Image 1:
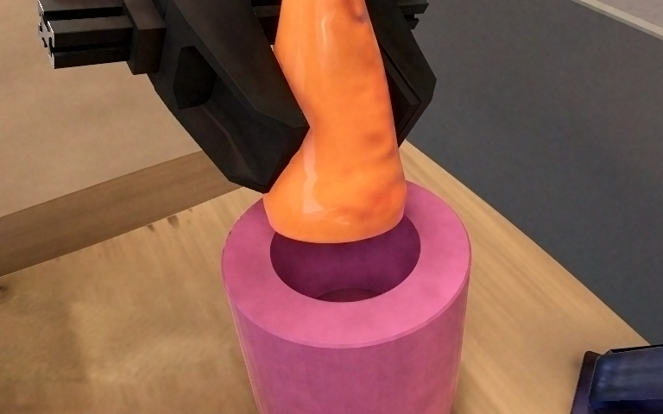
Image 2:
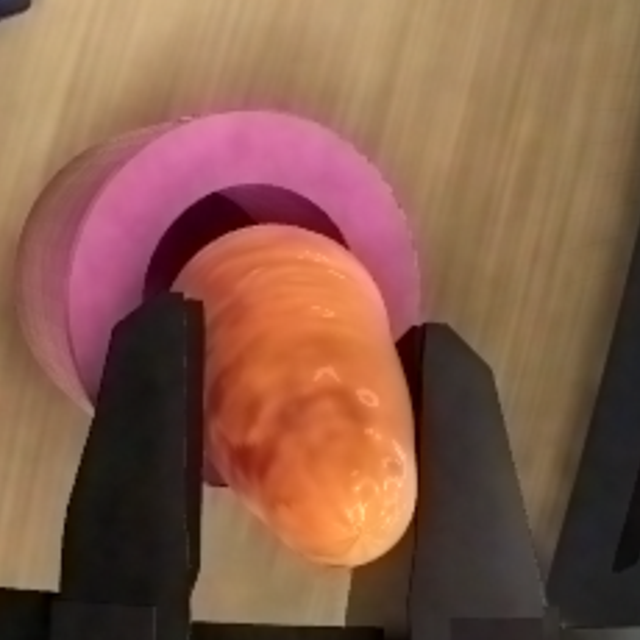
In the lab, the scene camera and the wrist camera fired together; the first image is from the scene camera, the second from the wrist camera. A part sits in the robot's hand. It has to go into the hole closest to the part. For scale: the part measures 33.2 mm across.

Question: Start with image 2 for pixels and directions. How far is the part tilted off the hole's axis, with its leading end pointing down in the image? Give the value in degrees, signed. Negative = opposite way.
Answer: -17
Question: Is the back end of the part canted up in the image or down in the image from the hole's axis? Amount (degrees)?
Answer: Down, 17 deg
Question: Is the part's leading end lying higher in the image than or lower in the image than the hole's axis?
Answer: Lower
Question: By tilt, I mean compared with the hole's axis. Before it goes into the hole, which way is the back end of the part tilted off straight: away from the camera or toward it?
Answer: The back end is tilted 9° toward the camera.
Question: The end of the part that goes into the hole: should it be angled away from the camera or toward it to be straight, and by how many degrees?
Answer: Toward the camera, 9°
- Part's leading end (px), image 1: [336, 219]
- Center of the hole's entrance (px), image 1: [344, 244]
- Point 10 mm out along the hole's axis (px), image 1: [342, 213]
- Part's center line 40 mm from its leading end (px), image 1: [325, 45]
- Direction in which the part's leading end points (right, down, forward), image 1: [0.06, 0.93, 0.36]
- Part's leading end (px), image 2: [266, 324]
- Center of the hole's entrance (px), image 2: [255, 300]
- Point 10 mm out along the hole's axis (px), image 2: [280, 307]
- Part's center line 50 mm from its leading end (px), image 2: [340, 491]
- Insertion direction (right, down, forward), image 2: [-0.47, -0.13, 0.87]
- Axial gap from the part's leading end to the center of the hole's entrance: 5.9 mm
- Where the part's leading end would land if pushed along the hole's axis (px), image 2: [252, 320]
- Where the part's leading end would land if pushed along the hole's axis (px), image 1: [337, 237]
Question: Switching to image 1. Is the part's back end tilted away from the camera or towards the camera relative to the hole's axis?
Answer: Away
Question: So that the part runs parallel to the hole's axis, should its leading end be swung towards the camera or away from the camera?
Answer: Away
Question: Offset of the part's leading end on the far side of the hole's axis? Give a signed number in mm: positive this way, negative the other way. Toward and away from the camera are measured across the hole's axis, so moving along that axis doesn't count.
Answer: 2.6
